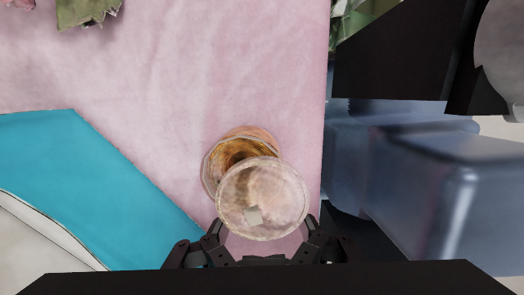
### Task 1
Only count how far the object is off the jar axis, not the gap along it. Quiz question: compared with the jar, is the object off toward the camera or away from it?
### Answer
Away from it

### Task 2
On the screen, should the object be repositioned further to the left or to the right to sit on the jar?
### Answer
It should be repositioned further to the left.

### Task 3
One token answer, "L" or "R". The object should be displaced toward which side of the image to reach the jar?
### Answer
L

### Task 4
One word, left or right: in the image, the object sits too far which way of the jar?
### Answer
right
